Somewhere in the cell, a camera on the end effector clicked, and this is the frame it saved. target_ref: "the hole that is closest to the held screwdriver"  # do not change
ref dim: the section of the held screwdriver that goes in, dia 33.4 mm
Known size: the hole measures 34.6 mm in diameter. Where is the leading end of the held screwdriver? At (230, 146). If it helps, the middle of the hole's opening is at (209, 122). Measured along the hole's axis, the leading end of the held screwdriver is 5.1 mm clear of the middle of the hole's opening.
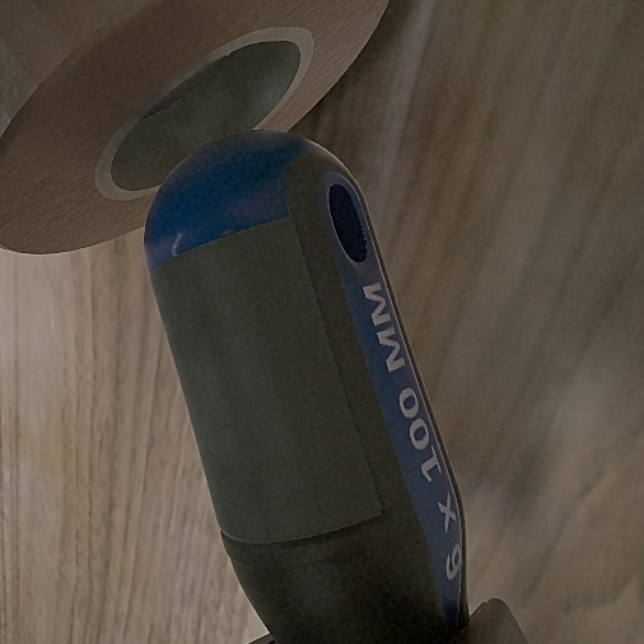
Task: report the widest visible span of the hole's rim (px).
229 px
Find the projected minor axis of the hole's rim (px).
81 px
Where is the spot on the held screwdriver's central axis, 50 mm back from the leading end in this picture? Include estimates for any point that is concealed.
(328, 469)
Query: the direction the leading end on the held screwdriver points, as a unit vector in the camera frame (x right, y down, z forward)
[-0.29, -0.95, 0.11]
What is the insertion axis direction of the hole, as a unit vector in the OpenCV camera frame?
[-0.58, -0.81, 0.06]
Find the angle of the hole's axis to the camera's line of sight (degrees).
70°
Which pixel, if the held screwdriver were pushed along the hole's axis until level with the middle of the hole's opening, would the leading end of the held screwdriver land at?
(211, 120)
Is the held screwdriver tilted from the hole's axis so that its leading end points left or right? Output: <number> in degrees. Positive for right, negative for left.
18
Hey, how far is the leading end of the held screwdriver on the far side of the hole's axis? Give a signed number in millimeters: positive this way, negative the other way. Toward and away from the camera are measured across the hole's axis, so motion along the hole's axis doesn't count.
-0.4
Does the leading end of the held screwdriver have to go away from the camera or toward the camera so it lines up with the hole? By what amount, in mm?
away, 0.4 mm
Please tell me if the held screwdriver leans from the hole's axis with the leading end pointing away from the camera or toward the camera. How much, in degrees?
away, 4°
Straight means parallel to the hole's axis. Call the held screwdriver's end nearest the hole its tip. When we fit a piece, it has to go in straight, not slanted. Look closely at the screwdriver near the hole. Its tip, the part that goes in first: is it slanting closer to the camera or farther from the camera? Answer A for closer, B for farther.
B
